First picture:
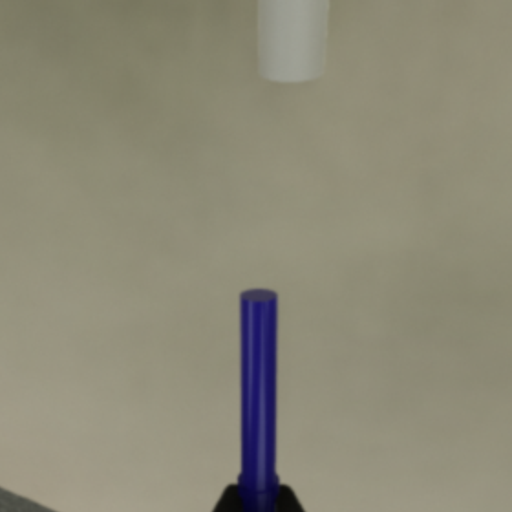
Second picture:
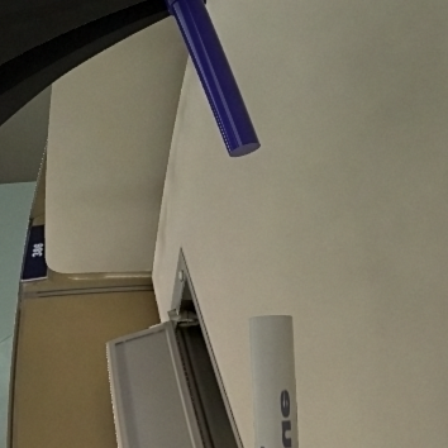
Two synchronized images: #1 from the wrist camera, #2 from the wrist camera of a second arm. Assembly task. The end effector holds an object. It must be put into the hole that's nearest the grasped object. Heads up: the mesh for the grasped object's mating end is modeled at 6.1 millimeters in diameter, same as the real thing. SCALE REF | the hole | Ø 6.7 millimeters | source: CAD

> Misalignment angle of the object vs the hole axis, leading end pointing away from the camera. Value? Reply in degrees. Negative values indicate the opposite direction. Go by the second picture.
7
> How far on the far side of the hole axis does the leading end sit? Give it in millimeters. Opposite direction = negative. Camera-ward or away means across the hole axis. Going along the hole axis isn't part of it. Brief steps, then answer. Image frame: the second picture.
The second picture: leading end at (244, 150), hole at (270, 317)
The first picture: leading end at (258, 295), hole at (291, 72)
Let g be the gap along the axis, d the offset away from the second picture's camera, and s the offset to the right in the second picture
s ≈ -3.3 mm
In the second picture it looks 31.9 mm out along the axis: 0.99 g - 0.12 d = 31.9
In the first picture it looks -4.1 mm across the axis (right is positive): 0.91 d - 0.41 s = -4.1
Solving: g = 31.5 mm, d = -6.0 mm
So: -6.0
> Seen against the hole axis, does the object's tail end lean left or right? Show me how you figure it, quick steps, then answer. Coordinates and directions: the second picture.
Leading end at (244, 150)
30 mm back along its center line: (196, 27)
If it were straight, that would be at (241, 29)
The difference has a component of 43.6 px left
At about 5.13 px/mm, that's 43.6 / 5.13 = 8.5 mm
Its tail end leans asin(8.5 / 30) = 16° that way, so its leading end points right
So: Left
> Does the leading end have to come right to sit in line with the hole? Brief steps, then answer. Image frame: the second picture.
Leading end at (244, 150), hole at (270, 317)
Gap along the axis ≈ 31.4 mm
Pushed straight in, it lands at (251, 314)
Its miss has a component of 18.7 px left
Scale that way ≈ 5.64 px/mm
Offset = 18.7 / 5.64 = 3.3 mm
So: Yes
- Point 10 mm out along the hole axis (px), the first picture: (289, 149)
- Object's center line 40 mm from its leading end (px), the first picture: (258, 494)
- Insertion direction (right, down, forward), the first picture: [-0.04, -0.75, -0.66]
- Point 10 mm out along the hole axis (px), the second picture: (267, 265)
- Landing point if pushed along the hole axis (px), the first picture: (256, 86)
